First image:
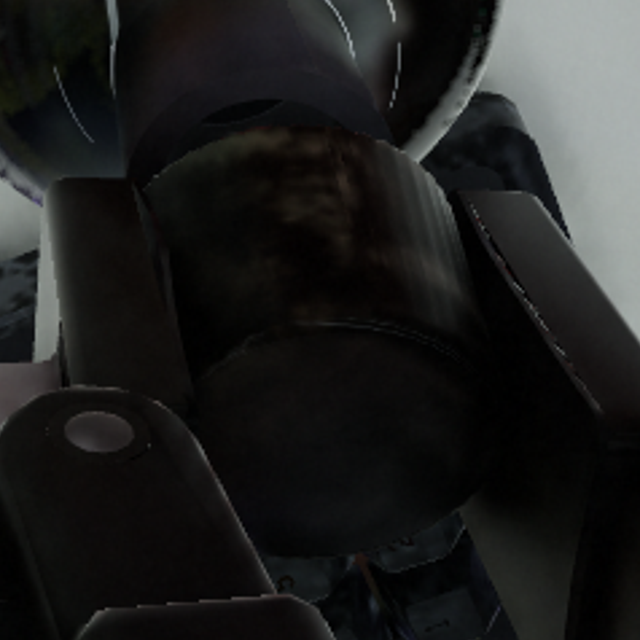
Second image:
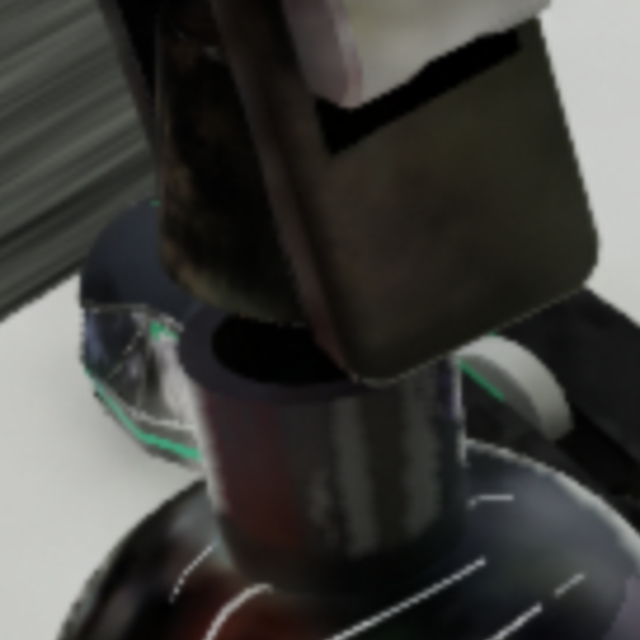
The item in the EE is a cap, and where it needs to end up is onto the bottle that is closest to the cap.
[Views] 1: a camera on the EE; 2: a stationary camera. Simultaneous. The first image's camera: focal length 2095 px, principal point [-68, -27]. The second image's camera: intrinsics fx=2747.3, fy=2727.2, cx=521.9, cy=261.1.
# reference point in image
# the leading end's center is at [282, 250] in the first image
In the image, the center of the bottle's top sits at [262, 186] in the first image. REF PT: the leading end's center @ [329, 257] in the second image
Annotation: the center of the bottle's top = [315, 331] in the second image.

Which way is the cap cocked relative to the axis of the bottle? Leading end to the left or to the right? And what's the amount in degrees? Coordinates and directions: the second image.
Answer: left, 8°
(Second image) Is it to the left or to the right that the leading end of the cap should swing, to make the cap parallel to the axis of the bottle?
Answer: right
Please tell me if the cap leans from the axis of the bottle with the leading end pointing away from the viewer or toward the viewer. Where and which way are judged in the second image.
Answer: toward
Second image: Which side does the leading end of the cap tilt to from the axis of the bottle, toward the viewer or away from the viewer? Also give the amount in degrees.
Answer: toward, 4°
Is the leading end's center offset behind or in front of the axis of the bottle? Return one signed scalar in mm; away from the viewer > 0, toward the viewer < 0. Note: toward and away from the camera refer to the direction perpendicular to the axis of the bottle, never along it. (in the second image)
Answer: 2
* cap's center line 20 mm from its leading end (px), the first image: [322, 447]
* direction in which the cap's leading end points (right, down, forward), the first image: [-0.01, -0.59, 0.80]
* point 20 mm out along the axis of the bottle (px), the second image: [282, 103]
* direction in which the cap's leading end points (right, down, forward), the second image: [-0.04, 0.92, 0.40]
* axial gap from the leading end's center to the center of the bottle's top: 5 mm
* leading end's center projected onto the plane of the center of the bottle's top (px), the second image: [337, 317]
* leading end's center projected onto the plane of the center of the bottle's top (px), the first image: [271, 211]
